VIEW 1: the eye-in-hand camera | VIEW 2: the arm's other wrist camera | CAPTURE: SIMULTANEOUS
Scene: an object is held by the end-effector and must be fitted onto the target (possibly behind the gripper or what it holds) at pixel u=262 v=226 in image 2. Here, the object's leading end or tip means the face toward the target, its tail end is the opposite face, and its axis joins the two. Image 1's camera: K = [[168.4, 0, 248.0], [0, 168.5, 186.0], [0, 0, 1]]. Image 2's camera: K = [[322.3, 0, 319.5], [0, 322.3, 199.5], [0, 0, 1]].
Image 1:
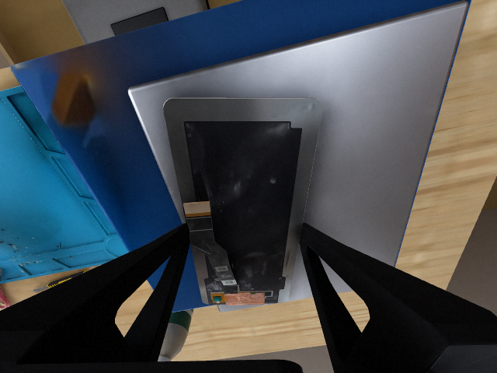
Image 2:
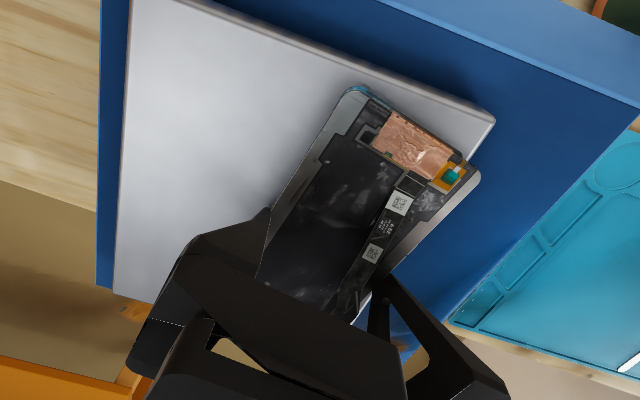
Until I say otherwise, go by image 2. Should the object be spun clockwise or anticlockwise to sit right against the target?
anticlockwise
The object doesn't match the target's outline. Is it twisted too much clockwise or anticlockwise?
clockwise
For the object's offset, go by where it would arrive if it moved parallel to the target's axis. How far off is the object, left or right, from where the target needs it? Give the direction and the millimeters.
36 mm right
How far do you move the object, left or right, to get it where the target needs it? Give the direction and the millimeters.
36 mm left
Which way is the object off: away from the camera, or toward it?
away
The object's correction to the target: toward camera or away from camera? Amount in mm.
Toward camera, 3 mm.
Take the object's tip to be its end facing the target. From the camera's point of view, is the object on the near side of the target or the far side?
The far side.
